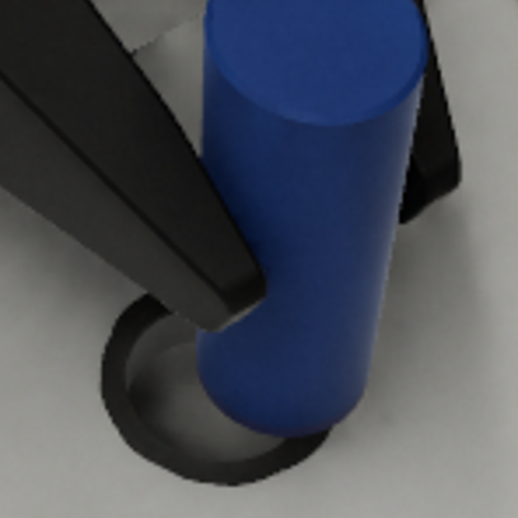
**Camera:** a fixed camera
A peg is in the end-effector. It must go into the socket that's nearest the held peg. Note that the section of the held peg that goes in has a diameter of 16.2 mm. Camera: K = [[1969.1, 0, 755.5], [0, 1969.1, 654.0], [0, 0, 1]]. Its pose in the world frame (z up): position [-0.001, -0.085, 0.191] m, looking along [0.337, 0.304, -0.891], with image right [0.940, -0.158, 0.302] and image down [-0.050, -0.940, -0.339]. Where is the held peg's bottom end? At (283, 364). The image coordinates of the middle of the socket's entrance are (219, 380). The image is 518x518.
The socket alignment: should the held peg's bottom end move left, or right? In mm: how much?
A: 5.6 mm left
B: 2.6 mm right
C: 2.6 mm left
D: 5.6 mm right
A
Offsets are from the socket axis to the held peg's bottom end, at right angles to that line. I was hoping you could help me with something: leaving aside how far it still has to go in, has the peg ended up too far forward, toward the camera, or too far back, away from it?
back
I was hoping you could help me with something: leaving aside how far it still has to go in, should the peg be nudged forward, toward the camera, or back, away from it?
forward
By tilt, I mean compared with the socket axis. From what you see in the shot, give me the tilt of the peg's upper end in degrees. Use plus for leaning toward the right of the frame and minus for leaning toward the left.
-2°
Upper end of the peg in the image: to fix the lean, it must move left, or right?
right
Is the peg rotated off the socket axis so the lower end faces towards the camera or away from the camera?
Towards
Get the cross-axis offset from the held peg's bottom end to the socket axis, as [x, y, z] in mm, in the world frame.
[-5.9, -1.0, 0.0]
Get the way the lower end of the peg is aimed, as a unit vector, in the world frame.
[0.03, -0.03, -1.00]
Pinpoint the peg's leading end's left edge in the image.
(196, 349)
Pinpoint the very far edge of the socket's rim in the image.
(232, 302)
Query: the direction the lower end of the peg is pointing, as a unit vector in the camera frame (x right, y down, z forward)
[-0.27, 0.37, 0.89]
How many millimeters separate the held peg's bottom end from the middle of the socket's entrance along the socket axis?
1.4 mm
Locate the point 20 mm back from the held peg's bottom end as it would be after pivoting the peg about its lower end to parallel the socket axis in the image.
(303, 256)
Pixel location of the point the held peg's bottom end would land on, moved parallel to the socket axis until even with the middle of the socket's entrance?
(282, 371)
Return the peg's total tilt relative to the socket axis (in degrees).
3 degrees
